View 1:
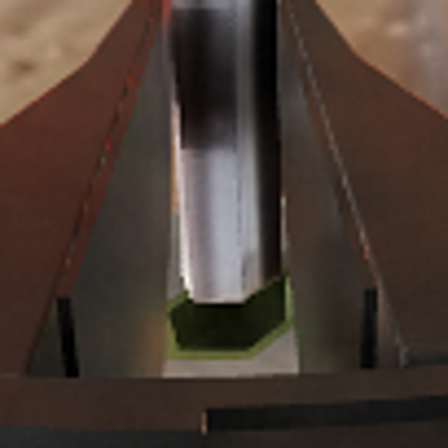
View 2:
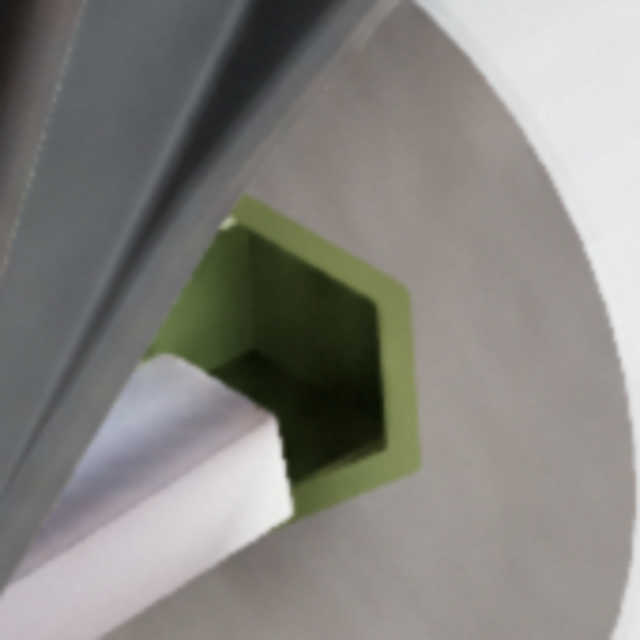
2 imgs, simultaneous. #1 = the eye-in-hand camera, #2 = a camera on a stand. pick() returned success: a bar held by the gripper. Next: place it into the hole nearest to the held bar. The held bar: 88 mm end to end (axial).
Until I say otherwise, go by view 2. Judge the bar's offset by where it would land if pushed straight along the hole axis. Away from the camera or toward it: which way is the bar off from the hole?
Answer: away
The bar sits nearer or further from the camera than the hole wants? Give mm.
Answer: Further, 2.5 mm.
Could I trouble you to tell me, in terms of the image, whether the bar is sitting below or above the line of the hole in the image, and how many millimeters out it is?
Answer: Below, 2.3 mm
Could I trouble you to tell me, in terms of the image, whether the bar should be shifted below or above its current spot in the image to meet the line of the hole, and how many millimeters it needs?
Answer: Above, 2.3 mm
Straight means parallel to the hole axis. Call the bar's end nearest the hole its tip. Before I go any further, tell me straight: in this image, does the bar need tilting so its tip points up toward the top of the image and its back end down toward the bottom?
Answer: No
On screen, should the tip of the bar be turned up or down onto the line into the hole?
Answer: down
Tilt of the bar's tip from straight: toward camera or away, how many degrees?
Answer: Toward, 2°
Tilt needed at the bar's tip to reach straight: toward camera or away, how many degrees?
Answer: Away, 2°
